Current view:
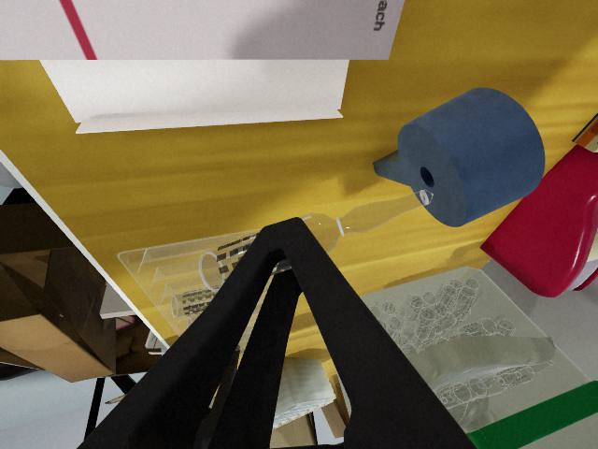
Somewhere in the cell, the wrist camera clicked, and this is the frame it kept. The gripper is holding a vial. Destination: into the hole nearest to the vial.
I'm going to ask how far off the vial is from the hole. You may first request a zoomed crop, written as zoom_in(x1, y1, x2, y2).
zoom_in(330, 110, 500, 280)
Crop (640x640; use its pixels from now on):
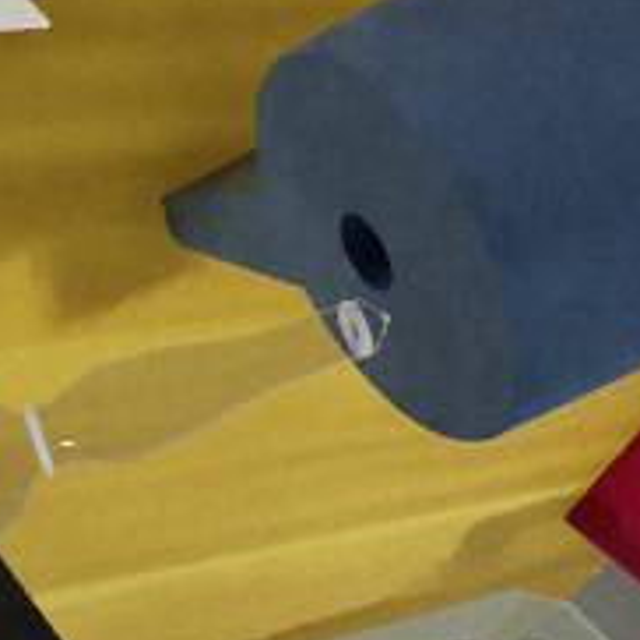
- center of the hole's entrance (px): (365, 252)
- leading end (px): (389, 316)
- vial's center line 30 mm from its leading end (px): (59, 432)
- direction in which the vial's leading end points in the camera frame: [0.93, -0.33, -0.18]
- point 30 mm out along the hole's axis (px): (75, 397)
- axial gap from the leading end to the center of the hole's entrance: 3.4 mm
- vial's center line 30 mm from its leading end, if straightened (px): (75, 470)
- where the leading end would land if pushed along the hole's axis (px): (427, 298)

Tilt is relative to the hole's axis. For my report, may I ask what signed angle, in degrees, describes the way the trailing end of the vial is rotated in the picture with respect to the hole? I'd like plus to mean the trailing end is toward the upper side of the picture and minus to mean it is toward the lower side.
+7°

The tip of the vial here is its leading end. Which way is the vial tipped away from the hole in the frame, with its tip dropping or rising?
dropping

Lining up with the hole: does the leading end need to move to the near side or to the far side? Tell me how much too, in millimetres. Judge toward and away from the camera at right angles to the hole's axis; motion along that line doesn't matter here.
far side, 6.6 mm

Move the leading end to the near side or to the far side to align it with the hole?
far side

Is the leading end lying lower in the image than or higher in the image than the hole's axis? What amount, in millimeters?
lower, 6.1 mm

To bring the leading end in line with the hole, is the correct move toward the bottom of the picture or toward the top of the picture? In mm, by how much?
up, 6.1 mm

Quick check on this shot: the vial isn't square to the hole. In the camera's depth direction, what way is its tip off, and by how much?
Toward the camera, 3°

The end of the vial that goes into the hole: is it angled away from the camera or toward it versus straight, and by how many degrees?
Toward the camera, 3°
